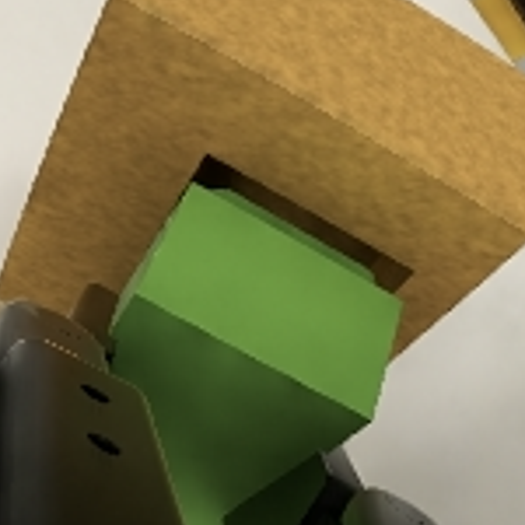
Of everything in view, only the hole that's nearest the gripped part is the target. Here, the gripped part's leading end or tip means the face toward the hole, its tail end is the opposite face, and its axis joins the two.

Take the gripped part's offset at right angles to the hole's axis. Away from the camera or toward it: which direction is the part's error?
Toward the camera.

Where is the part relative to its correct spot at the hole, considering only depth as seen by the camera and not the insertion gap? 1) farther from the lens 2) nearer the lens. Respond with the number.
2
